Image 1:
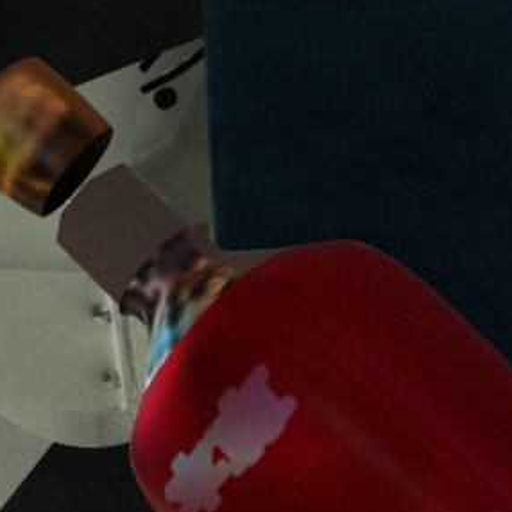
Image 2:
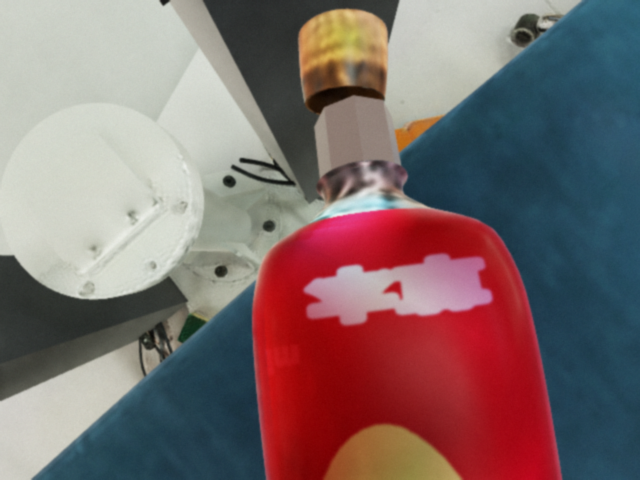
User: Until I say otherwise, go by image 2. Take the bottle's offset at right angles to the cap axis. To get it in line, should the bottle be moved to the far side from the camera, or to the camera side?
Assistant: To the far side from the camera, 10 mm.
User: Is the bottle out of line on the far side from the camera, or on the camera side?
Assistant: On the camera side, 10 mm.
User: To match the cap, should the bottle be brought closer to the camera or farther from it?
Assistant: Farther
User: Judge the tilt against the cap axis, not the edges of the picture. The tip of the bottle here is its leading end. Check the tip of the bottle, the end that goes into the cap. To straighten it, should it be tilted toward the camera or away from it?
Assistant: Toward the camera
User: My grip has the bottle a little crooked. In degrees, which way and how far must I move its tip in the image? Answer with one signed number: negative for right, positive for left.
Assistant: -5.0°
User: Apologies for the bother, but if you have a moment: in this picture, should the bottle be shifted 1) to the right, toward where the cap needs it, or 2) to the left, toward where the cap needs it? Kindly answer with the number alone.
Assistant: 2
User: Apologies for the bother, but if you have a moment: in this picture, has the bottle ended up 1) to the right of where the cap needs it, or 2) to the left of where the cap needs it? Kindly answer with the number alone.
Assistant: 1
